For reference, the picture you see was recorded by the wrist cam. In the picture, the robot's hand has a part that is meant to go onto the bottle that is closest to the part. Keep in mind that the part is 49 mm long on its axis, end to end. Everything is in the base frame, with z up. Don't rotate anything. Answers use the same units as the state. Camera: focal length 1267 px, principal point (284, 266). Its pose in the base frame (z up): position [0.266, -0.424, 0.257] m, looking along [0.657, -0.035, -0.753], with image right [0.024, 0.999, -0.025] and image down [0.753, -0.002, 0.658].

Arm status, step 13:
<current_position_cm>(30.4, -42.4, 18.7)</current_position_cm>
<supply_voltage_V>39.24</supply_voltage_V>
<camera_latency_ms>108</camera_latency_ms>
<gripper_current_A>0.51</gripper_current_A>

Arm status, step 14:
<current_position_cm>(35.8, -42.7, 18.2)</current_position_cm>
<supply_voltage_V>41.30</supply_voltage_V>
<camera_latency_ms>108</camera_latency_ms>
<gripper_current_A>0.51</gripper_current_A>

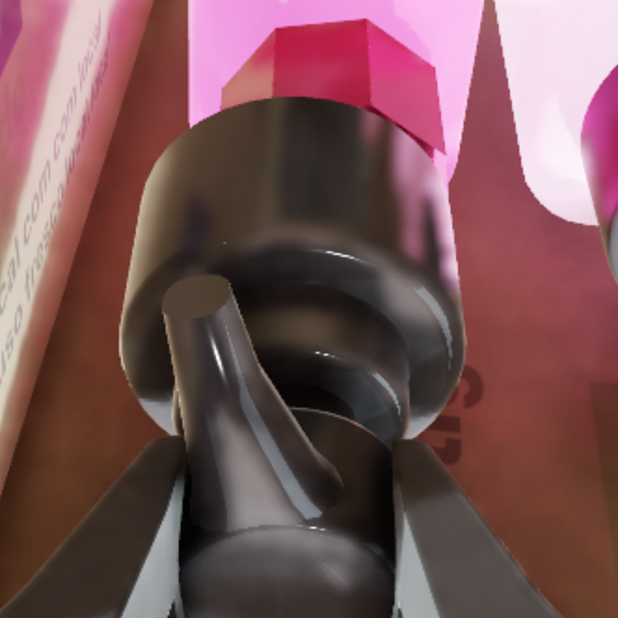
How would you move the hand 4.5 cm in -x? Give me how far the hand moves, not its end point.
(-4.5, 0.0, 0.0)
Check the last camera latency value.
108 ms
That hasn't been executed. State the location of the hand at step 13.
(30.4, -42.4, 18.7)
